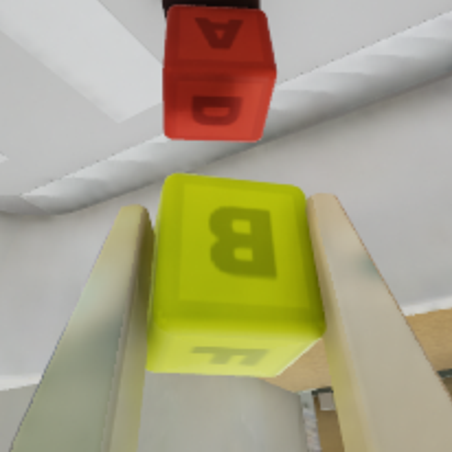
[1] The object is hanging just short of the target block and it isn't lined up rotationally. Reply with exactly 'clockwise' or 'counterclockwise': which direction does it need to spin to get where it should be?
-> counterclockwise

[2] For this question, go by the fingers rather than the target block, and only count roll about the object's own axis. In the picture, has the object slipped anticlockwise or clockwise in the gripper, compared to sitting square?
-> clockwise

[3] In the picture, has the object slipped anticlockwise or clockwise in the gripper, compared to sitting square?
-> clockwise
